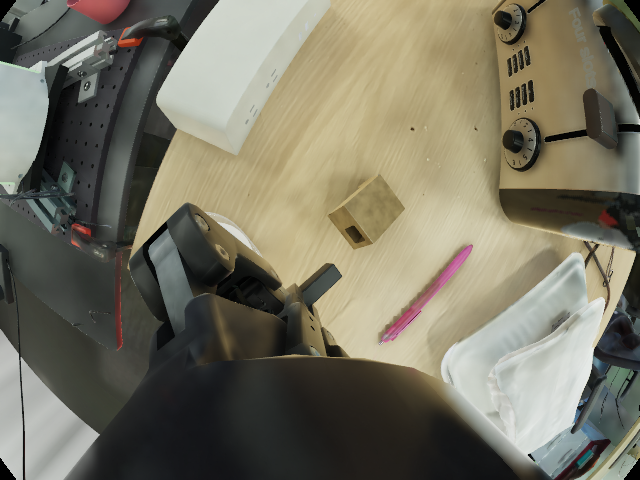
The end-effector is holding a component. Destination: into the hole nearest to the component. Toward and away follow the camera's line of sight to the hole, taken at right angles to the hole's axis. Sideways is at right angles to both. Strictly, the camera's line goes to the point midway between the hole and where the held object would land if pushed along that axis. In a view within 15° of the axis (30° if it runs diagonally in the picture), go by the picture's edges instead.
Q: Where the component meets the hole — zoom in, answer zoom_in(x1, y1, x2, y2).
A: zoom_in(270, 190, 410, 330)
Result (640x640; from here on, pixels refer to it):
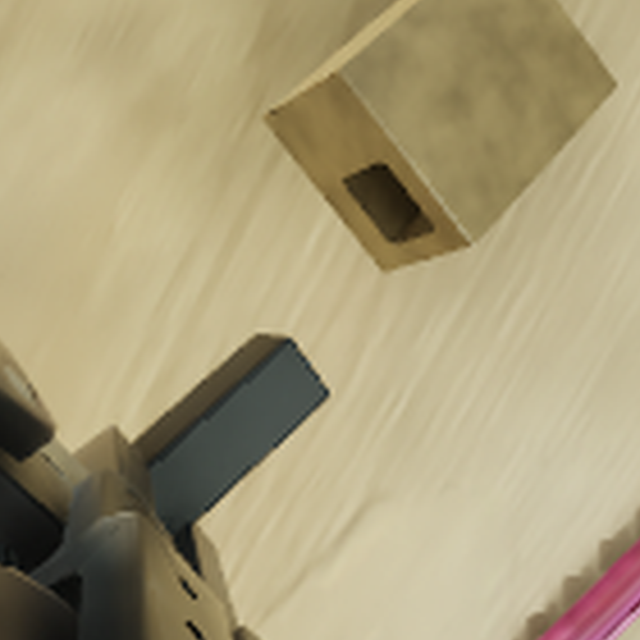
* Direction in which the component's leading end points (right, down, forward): [0.71, -0.60, 0.35]
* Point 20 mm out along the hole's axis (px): (304, 286)
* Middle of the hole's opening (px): (387, 204)
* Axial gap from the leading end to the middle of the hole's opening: 29.6 mm
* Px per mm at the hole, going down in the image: 6.5
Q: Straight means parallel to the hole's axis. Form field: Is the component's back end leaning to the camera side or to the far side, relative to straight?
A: The back end leans 5.4° to the far side.
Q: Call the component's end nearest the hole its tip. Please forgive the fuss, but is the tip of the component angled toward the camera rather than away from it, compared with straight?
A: Yes
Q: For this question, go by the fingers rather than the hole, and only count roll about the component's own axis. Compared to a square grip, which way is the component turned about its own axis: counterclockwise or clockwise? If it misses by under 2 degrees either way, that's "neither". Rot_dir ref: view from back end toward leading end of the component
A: Clockwise
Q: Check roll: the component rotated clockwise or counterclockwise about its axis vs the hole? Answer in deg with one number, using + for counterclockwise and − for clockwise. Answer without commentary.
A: -7.5
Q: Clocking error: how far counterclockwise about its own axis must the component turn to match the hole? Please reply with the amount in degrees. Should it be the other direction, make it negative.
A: +7.5
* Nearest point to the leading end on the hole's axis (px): (261, 328)
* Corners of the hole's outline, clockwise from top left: (339, 180), (383, 159), (437, 230), (391, 246)
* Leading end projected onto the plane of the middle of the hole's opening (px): (419, 235)
